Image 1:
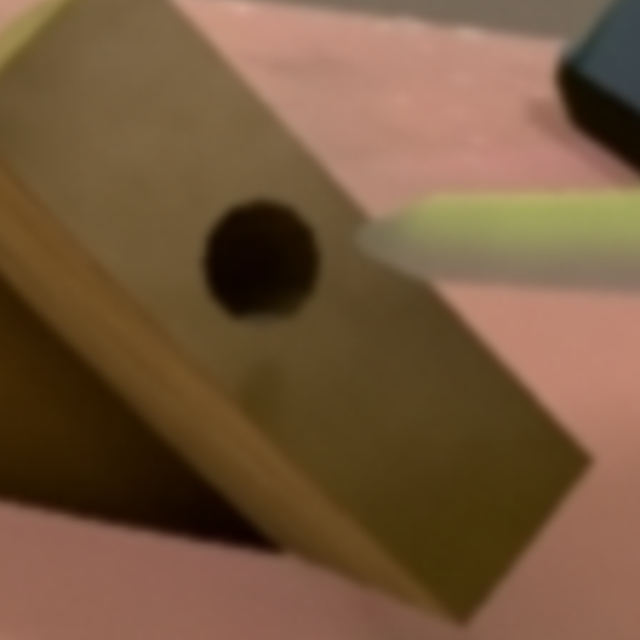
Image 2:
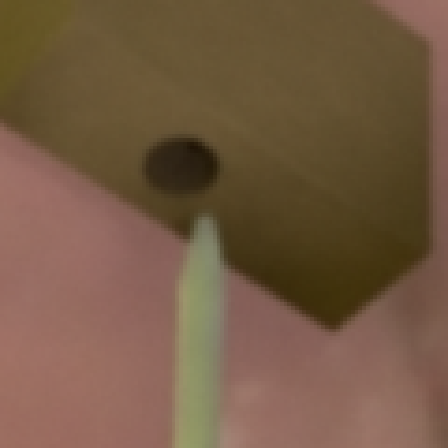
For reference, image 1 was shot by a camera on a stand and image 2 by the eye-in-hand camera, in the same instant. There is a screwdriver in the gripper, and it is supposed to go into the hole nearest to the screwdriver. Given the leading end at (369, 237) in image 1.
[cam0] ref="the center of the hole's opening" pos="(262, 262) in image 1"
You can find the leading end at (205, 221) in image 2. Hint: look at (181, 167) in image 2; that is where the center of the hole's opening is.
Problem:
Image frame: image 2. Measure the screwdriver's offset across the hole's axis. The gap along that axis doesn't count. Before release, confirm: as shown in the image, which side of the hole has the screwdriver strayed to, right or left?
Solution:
Right
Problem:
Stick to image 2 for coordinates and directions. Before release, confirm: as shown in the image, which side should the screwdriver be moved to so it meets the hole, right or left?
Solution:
Left
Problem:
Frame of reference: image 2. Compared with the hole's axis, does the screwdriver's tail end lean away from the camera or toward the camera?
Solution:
Away
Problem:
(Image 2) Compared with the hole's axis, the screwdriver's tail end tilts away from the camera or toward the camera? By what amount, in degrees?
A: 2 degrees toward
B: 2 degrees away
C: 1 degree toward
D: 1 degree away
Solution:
B
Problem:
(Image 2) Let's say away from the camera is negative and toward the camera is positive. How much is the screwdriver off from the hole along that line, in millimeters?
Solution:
+1.6 mm
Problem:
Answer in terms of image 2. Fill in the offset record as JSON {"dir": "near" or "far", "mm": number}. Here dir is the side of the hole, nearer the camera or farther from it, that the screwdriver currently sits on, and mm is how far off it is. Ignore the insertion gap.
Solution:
{"dir": "near", "mm": 1.6}
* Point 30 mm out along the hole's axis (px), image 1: (556, 262)
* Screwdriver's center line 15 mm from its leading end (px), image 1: (521, 241)
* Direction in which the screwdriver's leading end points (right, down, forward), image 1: [-0.39, 0.16, 0.91]
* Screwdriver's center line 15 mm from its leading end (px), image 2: (200, 347)
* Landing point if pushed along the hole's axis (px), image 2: (207, 154)
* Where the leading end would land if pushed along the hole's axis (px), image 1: (304, 239)
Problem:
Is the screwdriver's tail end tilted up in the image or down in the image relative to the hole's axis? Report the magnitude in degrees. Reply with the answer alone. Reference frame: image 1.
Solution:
Down, 2 degrees
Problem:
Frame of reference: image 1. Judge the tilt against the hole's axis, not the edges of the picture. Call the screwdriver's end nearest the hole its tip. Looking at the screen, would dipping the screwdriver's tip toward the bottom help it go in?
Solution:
Yes
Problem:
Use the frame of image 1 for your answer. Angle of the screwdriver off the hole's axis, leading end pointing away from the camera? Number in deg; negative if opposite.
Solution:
0
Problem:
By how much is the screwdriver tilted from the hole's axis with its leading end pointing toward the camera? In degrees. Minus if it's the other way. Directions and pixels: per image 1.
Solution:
0
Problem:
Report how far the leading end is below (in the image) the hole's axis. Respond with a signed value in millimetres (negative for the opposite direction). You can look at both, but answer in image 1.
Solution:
-1.3
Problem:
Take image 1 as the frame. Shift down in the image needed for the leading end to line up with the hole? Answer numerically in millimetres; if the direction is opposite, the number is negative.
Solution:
+1.3
